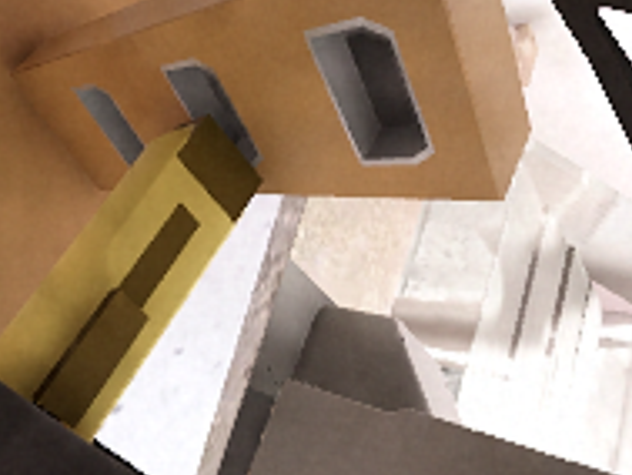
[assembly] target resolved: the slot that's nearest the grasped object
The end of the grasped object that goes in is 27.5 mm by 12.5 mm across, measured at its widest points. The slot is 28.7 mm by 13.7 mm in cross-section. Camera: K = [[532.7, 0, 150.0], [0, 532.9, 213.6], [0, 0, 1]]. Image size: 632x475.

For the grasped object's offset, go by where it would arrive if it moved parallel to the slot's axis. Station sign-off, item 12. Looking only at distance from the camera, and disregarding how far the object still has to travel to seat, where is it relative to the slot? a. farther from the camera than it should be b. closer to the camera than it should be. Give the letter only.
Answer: a

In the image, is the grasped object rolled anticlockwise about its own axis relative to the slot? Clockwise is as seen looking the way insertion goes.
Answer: yes

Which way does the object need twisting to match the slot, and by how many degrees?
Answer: Clockwise, 11°

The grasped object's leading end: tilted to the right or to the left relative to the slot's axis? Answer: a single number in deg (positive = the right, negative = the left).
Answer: -1

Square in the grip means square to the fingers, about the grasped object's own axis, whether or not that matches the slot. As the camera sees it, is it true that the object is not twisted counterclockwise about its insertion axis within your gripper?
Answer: No

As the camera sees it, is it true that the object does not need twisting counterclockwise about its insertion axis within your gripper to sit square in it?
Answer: Yes

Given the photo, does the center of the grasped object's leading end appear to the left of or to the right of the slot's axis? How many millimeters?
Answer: 6.3 mm right
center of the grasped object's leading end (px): (220, 152)
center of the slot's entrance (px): (214, 117)
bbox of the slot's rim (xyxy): [164, 65, 257, 163]
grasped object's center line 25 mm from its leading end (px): (166, 226)
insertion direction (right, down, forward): [0.56, -0.71, 0.42]
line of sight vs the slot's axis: 53°
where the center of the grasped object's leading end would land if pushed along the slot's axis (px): (222, 149)
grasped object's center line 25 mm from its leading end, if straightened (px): (165, 225)
